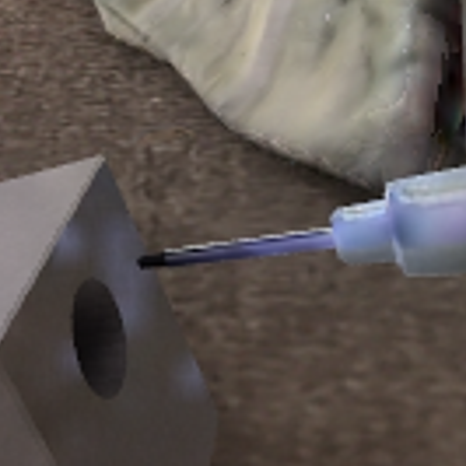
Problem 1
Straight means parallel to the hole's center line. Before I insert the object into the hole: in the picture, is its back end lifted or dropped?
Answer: Dropped
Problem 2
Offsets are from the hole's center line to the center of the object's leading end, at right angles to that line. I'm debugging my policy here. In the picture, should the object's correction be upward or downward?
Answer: Downward
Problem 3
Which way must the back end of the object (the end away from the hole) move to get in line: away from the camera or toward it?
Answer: Toward it
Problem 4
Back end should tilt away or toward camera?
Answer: toward
